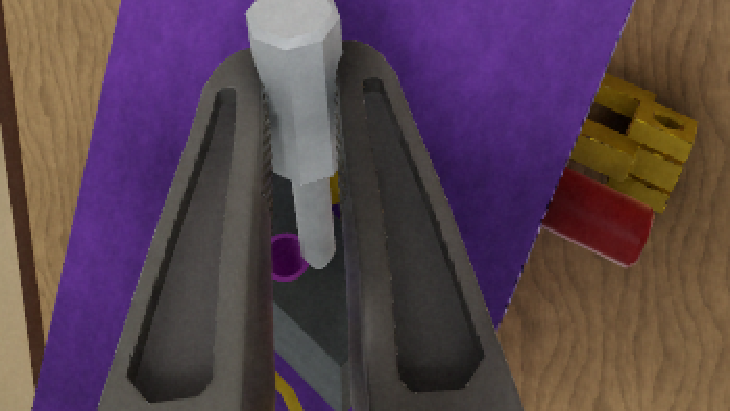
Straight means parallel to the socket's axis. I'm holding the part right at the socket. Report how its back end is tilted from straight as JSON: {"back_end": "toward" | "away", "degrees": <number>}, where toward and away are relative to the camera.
{"back_end": "away", "degrees": 12}
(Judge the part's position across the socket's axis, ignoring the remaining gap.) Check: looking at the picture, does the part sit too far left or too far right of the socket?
Too far right
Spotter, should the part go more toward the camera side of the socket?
No
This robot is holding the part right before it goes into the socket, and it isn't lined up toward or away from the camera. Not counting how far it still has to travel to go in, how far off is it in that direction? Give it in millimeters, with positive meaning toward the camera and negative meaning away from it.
+6 mm
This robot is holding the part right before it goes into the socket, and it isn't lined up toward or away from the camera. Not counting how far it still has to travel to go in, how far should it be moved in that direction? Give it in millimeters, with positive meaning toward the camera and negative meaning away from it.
-6 mm
